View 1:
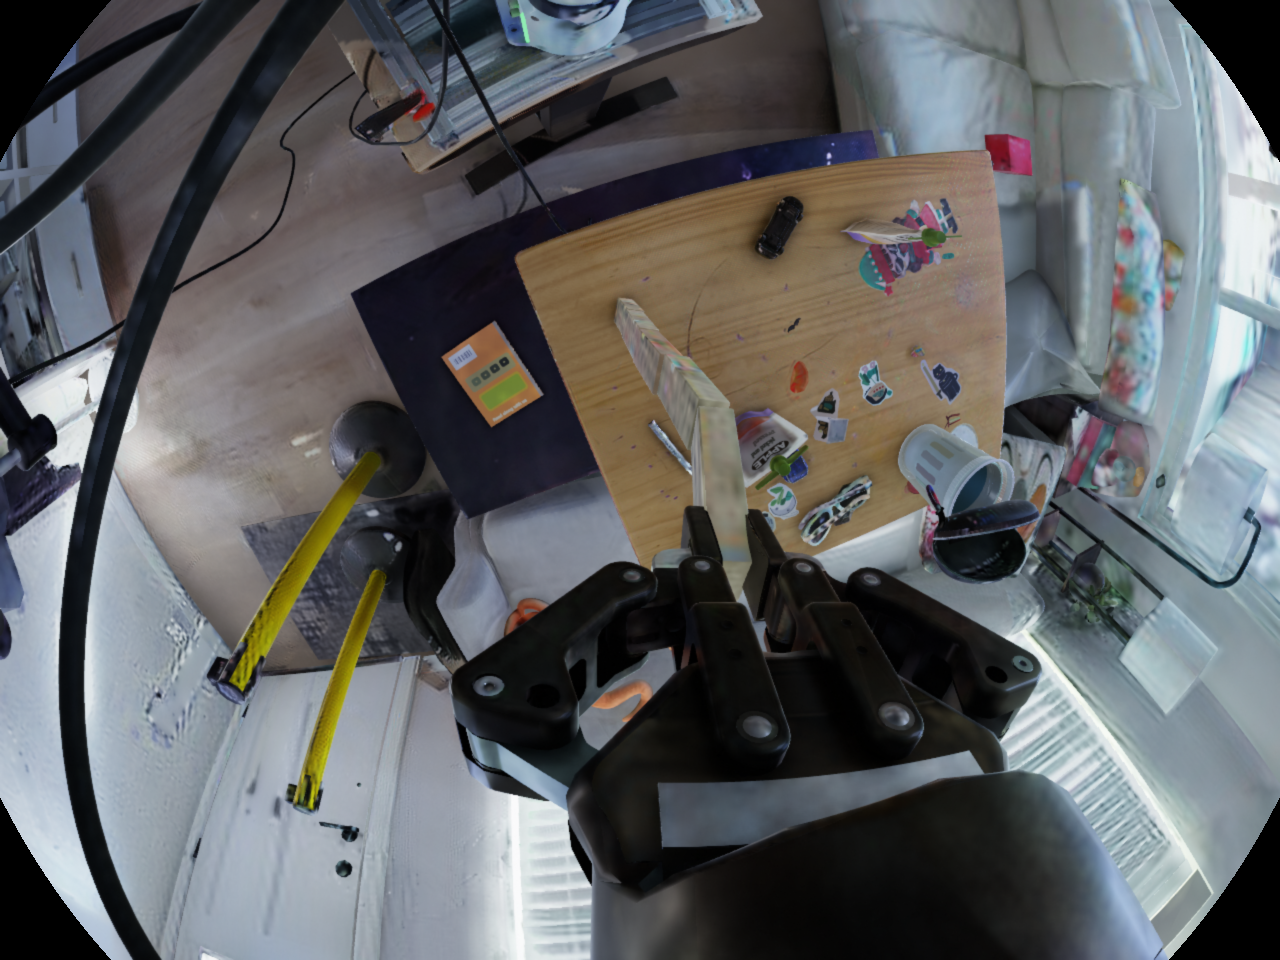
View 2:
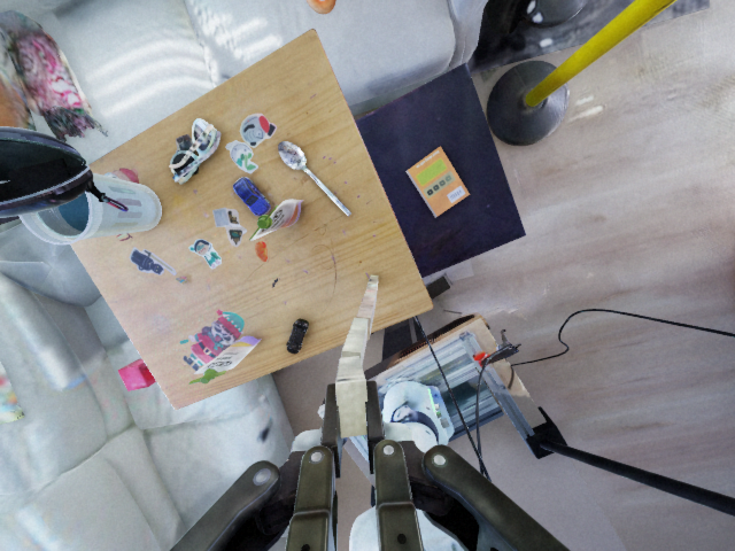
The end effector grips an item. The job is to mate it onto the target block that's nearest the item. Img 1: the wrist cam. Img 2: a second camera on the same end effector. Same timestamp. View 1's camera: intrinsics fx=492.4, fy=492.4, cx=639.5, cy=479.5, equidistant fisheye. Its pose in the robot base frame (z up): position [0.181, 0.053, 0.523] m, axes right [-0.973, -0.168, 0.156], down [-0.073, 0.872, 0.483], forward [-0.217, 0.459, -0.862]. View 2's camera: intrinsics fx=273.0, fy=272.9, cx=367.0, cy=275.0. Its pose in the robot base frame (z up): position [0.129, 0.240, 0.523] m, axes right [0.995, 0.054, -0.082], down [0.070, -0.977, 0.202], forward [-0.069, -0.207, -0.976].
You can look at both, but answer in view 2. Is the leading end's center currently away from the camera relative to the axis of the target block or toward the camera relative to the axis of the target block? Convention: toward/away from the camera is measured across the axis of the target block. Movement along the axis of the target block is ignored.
Away
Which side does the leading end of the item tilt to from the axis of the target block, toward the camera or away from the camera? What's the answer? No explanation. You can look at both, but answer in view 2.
Away
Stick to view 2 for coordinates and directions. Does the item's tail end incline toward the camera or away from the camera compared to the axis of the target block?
Toward
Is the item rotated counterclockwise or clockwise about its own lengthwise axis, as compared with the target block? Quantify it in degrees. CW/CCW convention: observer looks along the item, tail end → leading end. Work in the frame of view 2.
Counterclockwise, 8°
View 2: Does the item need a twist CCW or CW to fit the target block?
It needs an 8° twist CW.
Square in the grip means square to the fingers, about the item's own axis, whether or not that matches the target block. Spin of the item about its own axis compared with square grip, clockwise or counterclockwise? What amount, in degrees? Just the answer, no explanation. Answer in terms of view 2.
Counterclockwise, 2°
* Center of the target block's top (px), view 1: (708, 426)
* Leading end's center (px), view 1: (711, 429)
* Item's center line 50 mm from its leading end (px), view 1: (719, 521)
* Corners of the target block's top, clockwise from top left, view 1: (698, 398), (731, 402), (718, 453), (686, 450)
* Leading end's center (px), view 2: (350, 373)
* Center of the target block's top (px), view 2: (350, 366)
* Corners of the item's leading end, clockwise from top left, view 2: (339, 357), (359, 355), (362, 389), (341, 392)
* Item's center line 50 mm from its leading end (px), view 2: (352, 394)
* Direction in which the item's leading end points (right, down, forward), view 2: [-0.08, 0.12, 0.99]
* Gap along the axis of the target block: 7.3 mm
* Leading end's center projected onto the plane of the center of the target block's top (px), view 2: (352, 368)
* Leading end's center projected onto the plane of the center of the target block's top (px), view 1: (706, 423)
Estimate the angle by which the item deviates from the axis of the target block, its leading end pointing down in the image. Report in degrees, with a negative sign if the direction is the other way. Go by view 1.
-17
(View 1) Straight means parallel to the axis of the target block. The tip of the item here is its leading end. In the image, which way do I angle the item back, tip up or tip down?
Tip down
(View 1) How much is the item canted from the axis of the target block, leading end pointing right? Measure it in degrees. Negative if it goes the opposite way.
+11
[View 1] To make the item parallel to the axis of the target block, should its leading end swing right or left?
Left
